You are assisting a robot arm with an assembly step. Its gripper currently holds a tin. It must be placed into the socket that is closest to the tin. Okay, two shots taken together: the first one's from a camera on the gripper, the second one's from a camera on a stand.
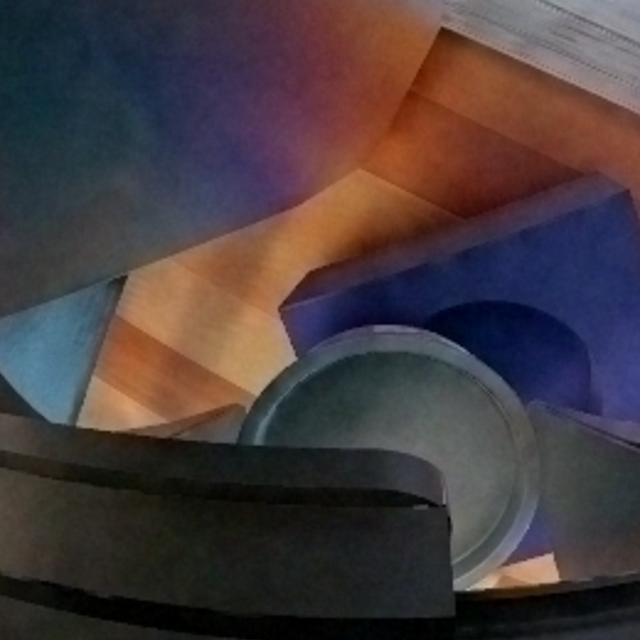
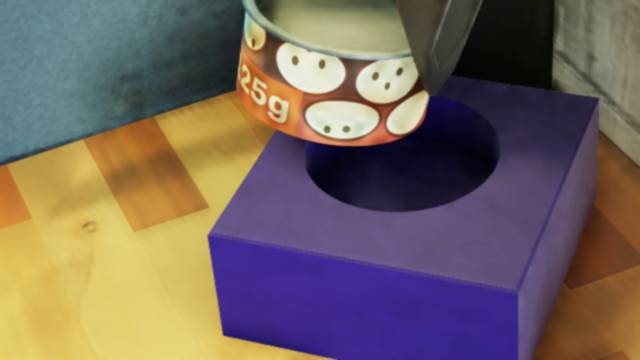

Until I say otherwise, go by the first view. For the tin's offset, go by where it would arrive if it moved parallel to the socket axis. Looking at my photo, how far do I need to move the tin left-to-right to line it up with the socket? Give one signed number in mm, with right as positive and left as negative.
+25.4 mm

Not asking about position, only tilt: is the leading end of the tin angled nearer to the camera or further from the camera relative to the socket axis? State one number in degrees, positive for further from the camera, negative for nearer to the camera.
13

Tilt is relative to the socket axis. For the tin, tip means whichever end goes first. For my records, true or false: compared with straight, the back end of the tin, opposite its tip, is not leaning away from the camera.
True

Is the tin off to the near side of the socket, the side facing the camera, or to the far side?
far

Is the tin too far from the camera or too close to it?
Too far from the camera, by 4.5 mm.

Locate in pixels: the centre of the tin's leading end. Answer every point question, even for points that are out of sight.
(387, 440)

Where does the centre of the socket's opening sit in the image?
(487, 409)

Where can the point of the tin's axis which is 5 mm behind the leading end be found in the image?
(387, 445)

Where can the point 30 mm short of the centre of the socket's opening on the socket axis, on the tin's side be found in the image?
(491, 463)

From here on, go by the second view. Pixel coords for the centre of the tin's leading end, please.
(331, 96)

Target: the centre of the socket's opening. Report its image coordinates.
(401, 149)

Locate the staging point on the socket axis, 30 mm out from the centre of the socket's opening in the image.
(397, 72)

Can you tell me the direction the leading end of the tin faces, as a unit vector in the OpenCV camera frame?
[-0.14, 0.84, 0.53]

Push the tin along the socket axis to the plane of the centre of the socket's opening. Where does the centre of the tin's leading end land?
(334, 128)

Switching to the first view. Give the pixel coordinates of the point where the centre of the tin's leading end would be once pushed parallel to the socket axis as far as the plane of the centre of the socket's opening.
(392, 418)

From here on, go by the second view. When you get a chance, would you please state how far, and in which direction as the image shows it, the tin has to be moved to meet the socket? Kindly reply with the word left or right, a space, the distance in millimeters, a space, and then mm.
right 21.3 mm

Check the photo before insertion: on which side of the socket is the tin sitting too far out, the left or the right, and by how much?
The left, 21.3 mm

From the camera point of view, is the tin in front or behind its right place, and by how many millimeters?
Behind, 14.5 mm
